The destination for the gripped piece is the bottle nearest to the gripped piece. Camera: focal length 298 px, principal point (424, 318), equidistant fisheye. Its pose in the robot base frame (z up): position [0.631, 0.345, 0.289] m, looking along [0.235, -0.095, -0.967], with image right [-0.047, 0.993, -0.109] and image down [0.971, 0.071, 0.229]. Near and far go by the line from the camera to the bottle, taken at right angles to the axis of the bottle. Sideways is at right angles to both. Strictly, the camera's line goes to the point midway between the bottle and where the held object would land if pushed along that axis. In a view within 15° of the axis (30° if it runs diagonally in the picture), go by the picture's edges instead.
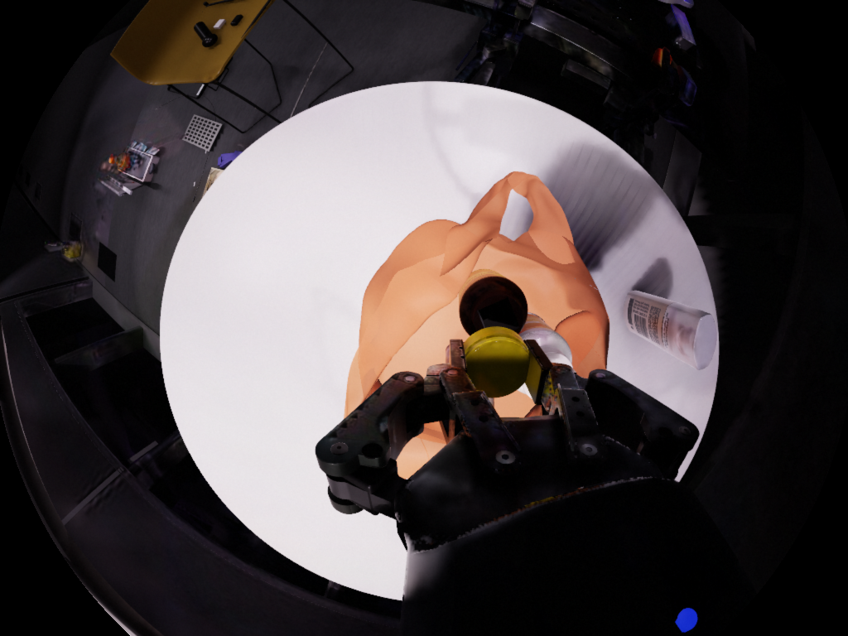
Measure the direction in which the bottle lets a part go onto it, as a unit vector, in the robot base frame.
[0.00, 0.00, -1.00]
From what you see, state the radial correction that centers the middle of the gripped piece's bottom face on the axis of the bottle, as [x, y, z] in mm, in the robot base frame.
[-17.9, 3.9, 0.0]
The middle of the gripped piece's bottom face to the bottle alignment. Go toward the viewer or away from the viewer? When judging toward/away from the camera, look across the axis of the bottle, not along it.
Toward
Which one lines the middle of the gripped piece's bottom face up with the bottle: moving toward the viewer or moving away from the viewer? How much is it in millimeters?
14 mm toward
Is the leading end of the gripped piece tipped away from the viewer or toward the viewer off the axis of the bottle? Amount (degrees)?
12° toward
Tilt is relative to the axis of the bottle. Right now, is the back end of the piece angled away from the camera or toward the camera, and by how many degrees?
Away from the camera, 12 degrees
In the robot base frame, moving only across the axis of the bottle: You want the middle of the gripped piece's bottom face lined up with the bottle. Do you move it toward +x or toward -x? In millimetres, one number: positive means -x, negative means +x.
18
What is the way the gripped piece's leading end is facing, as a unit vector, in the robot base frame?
[-0.20, -0.06, -0.98]
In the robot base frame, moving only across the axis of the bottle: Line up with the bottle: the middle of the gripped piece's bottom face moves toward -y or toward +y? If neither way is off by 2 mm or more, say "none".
+y
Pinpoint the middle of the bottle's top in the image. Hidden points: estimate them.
(498, 320)
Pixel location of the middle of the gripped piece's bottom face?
(493, 357)
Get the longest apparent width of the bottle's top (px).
50
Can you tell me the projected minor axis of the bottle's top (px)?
48
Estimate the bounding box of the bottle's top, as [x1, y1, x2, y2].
[473, 295, 523, 344]
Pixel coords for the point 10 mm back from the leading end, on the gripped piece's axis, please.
(495, 367)
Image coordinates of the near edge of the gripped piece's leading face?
(480, 329)
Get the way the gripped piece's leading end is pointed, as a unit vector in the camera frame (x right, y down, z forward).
[0.05, -0.43, 0.90]
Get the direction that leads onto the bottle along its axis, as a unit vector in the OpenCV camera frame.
[0.11, -0.23, 0.97]
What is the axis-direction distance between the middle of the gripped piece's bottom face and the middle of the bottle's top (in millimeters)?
18
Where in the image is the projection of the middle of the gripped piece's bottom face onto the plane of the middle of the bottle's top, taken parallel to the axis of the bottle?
(489, 347)
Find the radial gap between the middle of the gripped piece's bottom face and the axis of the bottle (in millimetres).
18
